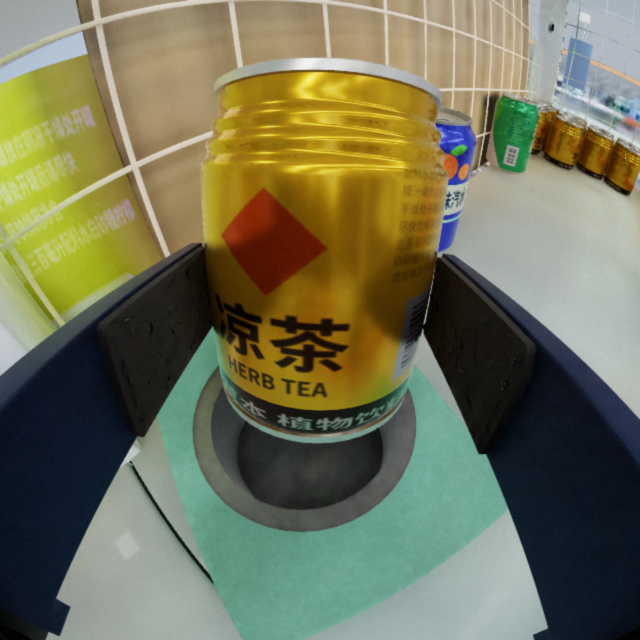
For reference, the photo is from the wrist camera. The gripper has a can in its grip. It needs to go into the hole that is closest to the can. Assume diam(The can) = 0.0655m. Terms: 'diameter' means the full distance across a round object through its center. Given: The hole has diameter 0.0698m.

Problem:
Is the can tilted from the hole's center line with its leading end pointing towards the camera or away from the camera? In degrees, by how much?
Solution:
towards, 19 degrees
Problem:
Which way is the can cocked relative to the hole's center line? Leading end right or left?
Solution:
left
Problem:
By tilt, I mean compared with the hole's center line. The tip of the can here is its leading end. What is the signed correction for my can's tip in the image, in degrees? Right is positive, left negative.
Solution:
8°
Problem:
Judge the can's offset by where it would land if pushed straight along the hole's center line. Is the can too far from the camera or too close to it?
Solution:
Too far from the camera, by 10 mm.
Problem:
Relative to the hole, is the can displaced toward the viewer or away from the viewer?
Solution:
Away from the viewer
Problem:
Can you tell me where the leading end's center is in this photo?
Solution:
(315,372)
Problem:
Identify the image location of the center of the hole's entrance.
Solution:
(301,415)
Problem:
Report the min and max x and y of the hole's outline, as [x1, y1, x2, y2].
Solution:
[210, 340, 396, 509]
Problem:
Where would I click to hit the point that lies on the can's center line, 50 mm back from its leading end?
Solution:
(321,231)
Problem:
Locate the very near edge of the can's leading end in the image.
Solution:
(335,442)
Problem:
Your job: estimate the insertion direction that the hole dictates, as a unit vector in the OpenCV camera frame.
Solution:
[0.04, 0.65, 0.76]
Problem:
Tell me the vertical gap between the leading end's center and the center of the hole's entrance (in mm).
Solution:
12 mm
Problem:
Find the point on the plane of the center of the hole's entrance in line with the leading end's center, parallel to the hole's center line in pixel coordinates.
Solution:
(316,388)
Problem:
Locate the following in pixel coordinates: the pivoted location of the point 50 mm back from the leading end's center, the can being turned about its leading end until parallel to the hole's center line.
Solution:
(303,261)
